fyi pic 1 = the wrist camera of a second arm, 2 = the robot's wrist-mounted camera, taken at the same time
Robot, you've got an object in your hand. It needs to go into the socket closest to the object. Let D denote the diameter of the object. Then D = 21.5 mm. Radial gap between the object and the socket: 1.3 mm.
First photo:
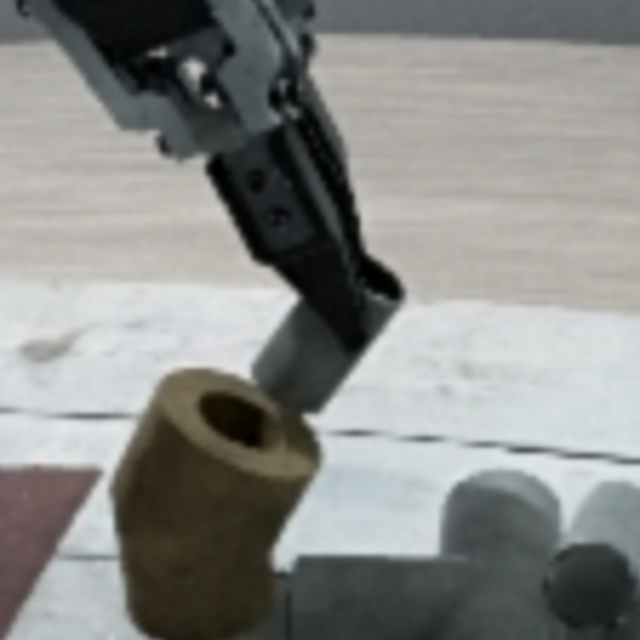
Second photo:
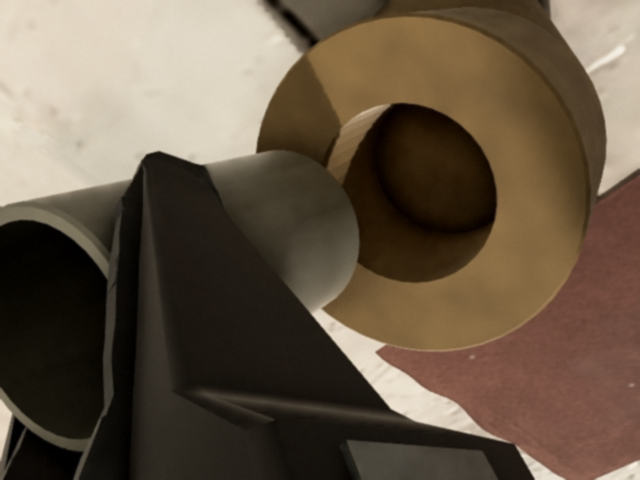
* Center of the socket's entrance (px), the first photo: (241, 420)
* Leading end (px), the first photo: (286, 387)
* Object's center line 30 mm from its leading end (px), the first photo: (351, 299)
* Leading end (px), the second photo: (285, 232)
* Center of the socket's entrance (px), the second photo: (402, 196)
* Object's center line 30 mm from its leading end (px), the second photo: (117, 302)
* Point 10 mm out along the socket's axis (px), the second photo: (375, 219)
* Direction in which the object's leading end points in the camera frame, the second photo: [0.47, -0.22, 0.85]
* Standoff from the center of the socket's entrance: 7.6 mm
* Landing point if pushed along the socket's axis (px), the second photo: (311, 215)
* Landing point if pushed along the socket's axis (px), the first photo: (273, 411)
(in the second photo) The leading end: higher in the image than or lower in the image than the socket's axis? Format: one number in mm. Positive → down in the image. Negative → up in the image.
4.5
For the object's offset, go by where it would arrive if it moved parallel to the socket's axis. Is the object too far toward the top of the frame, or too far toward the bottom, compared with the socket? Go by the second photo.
Too far toward the bottom
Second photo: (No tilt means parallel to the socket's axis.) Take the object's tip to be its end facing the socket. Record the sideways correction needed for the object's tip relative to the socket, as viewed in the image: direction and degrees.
Left, 3°
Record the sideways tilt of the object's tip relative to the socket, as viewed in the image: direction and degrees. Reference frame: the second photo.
Right, 3°
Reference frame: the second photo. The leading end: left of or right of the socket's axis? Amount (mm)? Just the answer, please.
Left, 13.3 mm
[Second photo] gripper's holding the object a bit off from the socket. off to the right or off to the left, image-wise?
to the left
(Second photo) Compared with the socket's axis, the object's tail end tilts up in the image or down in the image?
Up
